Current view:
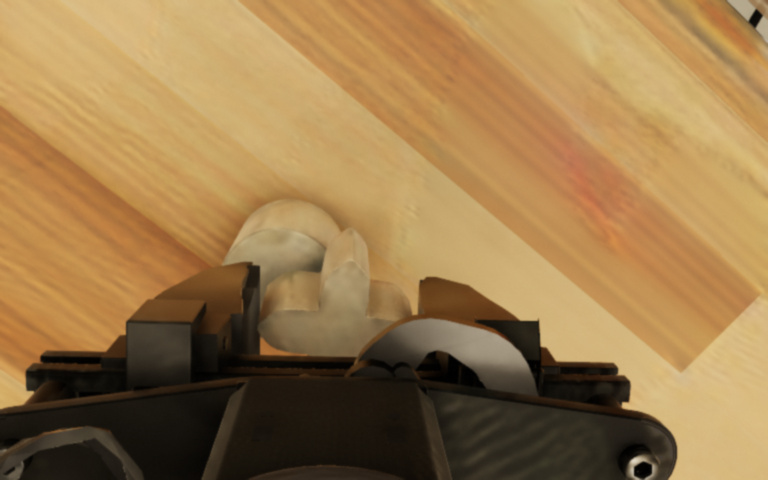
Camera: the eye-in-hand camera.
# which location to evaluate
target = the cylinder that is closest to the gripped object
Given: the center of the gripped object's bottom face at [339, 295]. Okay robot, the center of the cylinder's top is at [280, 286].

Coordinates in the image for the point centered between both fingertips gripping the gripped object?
[338, 314]
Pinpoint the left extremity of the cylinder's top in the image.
[219, 274]
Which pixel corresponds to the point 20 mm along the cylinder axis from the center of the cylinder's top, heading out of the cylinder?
[271, 317]
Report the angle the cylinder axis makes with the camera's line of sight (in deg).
20°
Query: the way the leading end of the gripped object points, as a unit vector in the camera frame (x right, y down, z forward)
[-0.04, -0.28, 0.96]
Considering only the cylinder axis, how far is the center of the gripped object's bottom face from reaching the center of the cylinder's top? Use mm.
2 mm
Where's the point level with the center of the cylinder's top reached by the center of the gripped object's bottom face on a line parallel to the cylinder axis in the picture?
[339, 291]
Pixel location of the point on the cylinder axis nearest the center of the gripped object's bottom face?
[279, 289]
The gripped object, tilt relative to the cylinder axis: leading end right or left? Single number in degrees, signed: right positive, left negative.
-1
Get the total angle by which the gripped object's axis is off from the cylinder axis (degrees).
1°
